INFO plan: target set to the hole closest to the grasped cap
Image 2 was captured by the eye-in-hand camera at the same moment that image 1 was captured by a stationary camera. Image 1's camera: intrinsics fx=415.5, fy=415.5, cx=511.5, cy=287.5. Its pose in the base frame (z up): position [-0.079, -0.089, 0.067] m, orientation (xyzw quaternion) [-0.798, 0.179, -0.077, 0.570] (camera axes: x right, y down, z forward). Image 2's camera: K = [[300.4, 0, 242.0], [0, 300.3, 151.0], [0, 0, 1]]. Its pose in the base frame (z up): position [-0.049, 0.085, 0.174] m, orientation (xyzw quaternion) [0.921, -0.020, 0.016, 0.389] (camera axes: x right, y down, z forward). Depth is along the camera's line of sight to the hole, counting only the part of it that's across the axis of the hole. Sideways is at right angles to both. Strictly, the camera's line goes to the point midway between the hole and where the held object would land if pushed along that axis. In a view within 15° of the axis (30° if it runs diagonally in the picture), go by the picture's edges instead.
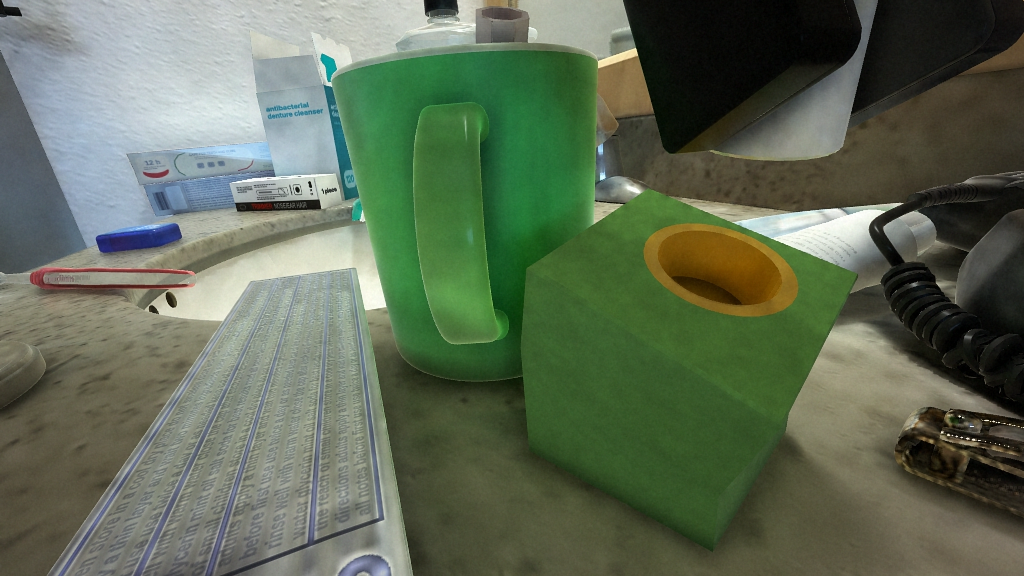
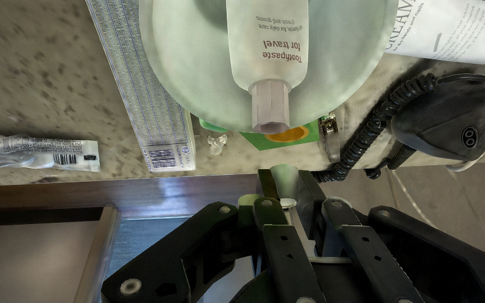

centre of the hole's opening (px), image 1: (717, 263)
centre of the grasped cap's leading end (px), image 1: (764, 145)
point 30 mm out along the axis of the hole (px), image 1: (802, 83)
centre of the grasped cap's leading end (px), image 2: (283, 171)
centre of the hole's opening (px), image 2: (286, 134)
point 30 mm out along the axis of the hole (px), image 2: (289, 183)
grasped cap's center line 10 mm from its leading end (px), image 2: (284, 186)
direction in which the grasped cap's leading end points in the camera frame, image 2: [0.01, -0.84, 0.55]
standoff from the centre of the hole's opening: 22.6 mm
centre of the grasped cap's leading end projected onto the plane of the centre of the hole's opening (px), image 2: (280, 134)
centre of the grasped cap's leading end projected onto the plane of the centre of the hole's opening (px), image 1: (707, 271)
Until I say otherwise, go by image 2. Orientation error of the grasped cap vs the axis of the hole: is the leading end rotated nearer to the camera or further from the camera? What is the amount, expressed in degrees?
12° further
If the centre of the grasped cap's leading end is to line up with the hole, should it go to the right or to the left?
right
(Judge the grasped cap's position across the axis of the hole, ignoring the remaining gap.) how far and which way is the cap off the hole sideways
3.4 mm left
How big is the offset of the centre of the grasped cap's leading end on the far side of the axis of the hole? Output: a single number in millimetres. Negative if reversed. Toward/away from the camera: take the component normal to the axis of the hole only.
+0.5
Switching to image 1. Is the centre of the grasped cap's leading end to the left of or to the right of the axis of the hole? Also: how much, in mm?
1.0 mm left
